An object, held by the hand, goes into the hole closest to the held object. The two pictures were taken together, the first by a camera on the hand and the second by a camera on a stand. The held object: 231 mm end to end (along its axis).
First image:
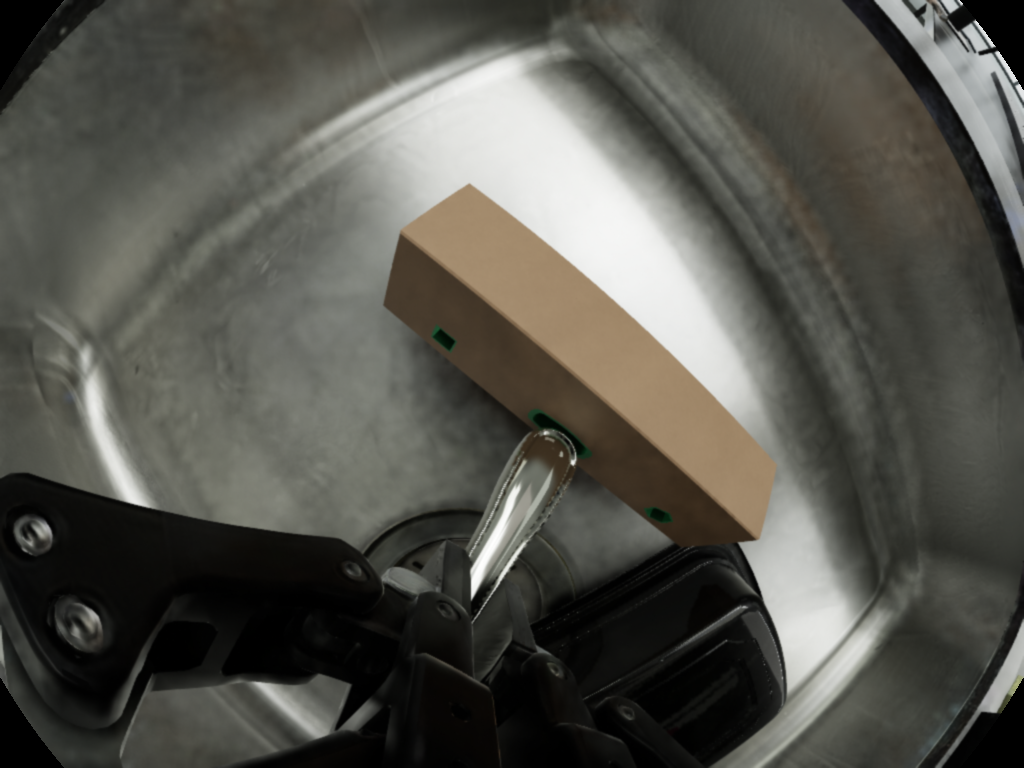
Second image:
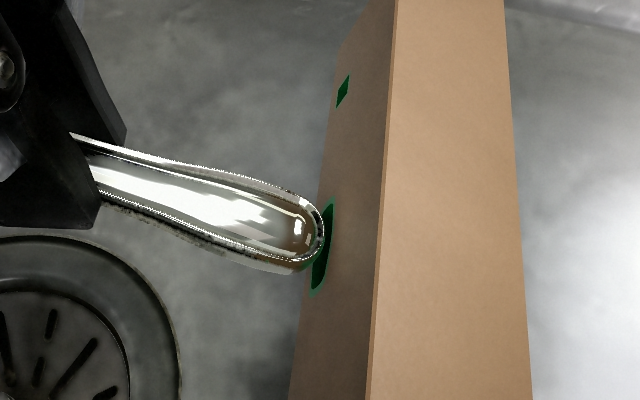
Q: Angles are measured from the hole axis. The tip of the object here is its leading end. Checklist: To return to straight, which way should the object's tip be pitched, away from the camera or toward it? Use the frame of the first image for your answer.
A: The tip should be pitched 2° toward the camera.

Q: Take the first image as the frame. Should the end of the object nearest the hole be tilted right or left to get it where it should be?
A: right

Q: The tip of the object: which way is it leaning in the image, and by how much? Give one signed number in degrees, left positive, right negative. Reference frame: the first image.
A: 2°
